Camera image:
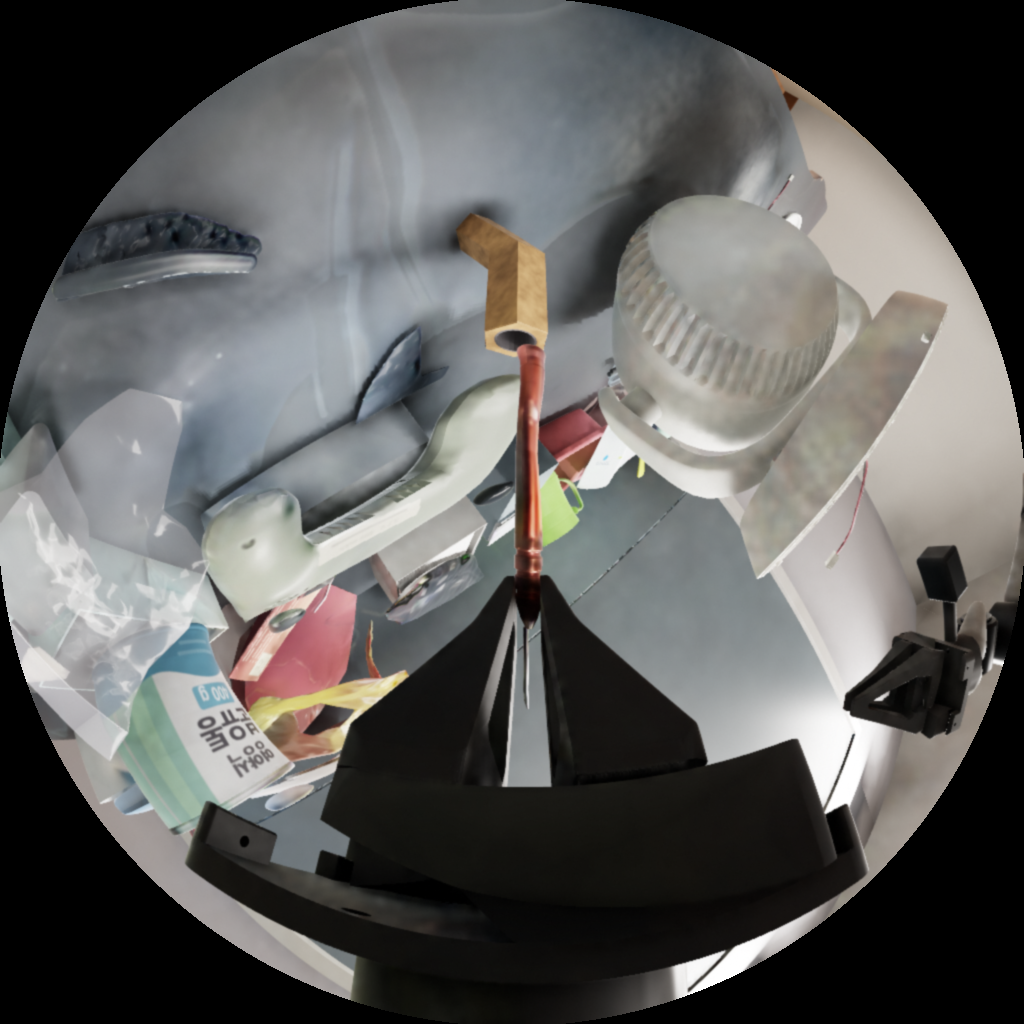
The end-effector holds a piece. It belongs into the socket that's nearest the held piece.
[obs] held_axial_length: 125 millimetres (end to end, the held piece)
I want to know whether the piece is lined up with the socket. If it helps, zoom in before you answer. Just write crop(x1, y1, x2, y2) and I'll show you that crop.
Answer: crop(450, 300, 610, 460)
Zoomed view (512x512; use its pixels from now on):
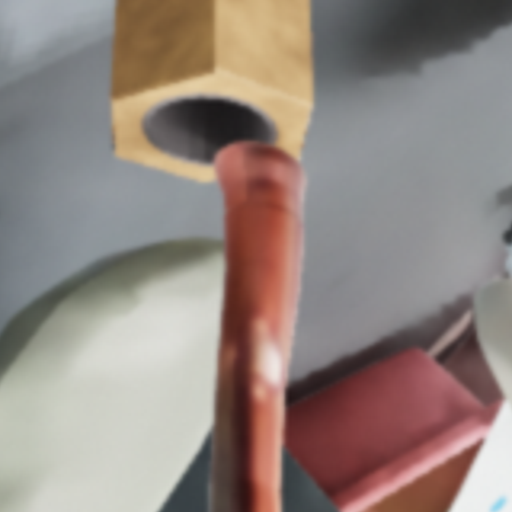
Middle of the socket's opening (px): [209, 132]
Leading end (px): [258, 160]
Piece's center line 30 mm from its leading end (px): [257, 412]
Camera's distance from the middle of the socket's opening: 13.0 cm
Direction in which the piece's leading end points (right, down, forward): [0.02, -1.00, 0.06]
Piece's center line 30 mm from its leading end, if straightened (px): [258, 412]
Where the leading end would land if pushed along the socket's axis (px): [258, 140]
